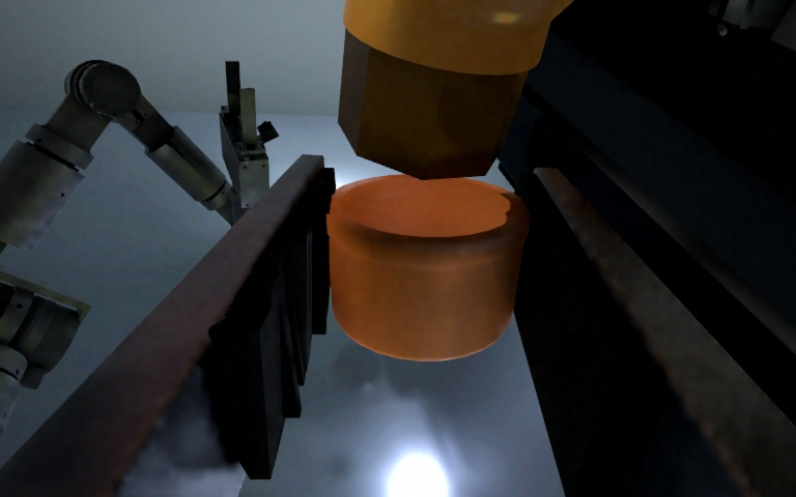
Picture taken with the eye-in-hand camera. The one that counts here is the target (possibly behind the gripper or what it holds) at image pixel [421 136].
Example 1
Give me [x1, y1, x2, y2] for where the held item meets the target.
[270, 40, 590, 360]
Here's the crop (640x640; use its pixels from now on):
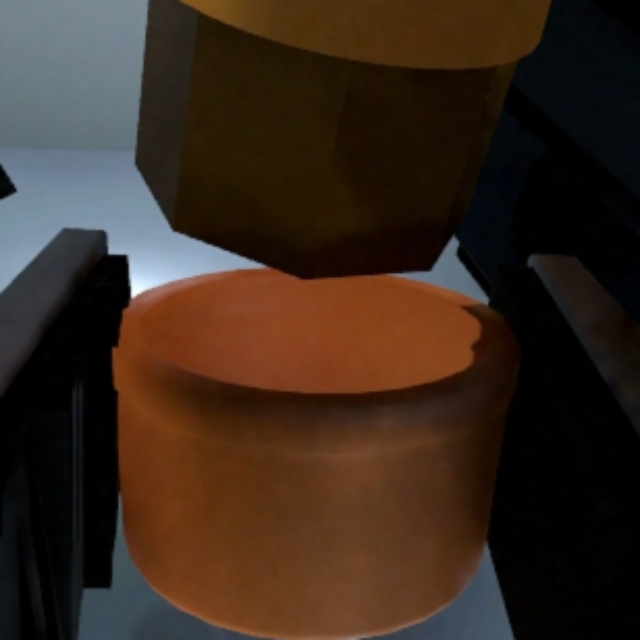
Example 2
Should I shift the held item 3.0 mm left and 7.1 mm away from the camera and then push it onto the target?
Not yet. Tilt the held item's tail end 10° left and 14° away from the camera, pivoting on its leading end. Then make that move, and slide it straight on.
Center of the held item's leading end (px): (312,324)
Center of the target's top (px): (303,191)
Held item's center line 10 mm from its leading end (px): (306,441)
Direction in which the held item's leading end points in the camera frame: [0.02, -0.91, -0.42]
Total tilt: 18°
